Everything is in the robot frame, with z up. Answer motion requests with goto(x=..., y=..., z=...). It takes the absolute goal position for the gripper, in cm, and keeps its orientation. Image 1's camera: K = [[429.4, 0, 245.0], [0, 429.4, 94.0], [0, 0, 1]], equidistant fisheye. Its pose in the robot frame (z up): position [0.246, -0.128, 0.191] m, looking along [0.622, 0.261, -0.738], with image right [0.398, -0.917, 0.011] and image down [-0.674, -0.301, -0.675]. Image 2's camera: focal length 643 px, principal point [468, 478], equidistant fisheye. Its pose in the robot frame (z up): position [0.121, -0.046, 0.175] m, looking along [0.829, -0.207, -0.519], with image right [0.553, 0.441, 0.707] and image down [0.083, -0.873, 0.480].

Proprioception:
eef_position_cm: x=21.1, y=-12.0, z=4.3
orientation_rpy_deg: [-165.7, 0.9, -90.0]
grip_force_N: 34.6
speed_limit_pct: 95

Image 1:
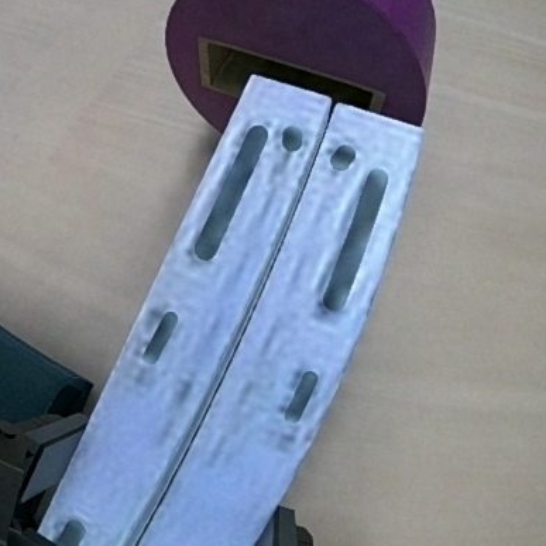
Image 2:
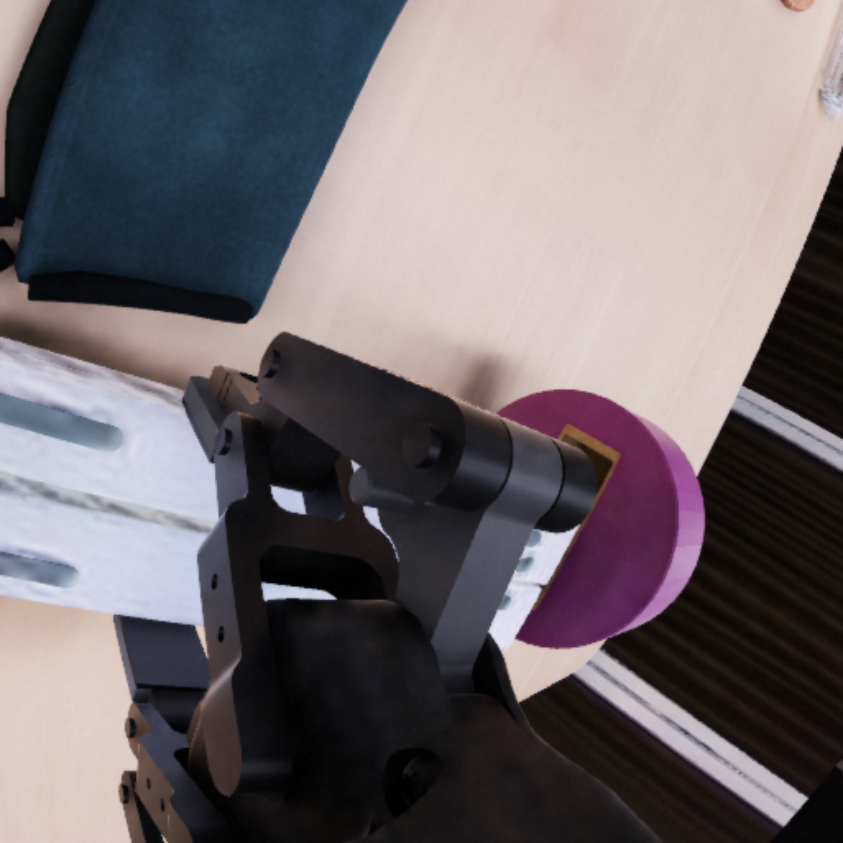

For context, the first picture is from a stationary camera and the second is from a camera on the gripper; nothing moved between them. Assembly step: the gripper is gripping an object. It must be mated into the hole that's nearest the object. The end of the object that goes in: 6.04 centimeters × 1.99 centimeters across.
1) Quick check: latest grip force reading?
34.6 N

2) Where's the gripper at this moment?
x=21.1, y=-12.0, z=4.3

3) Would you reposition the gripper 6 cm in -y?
goto(x=21.1, y=-18.0, z=4.3)

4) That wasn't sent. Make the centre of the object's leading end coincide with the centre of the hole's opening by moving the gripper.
goto(x=22.2, y=-9.8, z=3.4)
